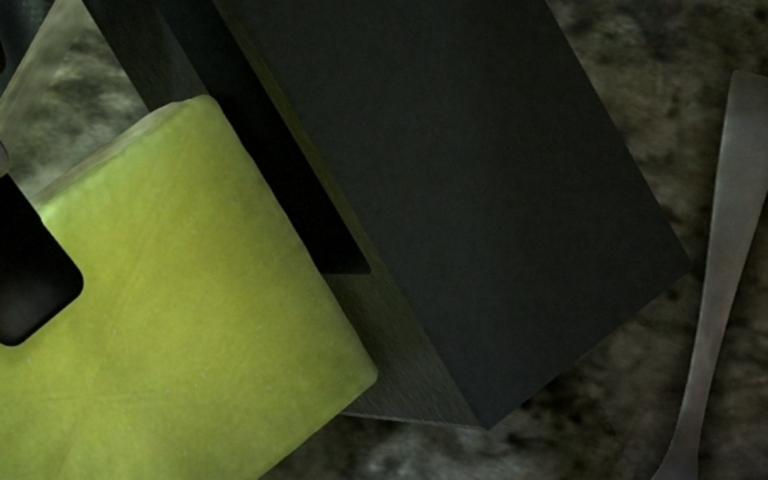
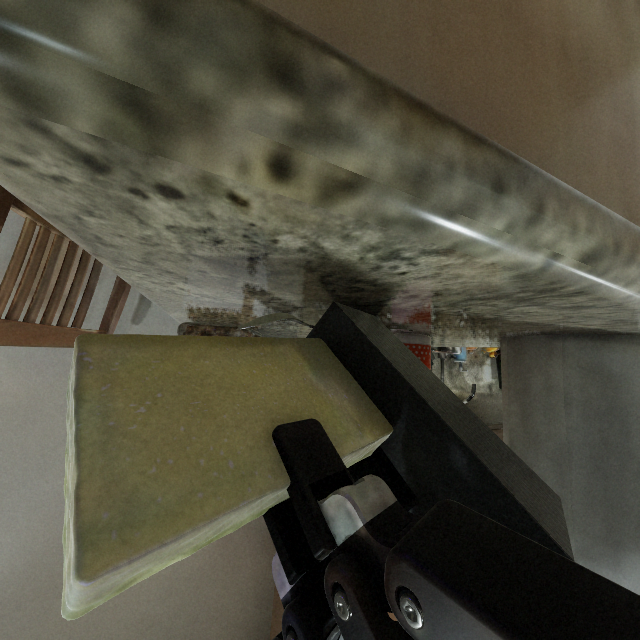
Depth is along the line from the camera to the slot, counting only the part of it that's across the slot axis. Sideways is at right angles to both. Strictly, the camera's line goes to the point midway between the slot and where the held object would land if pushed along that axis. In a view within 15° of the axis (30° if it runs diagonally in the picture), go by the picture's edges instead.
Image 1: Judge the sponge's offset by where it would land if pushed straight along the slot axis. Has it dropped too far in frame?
Yes
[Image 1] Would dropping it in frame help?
No
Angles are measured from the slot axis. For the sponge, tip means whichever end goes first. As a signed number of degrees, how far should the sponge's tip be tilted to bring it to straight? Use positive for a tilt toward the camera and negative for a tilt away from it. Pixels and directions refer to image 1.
+6°
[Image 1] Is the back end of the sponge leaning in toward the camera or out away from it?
toward
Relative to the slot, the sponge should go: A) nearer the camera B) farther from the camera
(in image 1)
A
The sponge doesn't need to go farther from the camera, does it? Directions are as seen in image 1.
No, it doesn't.
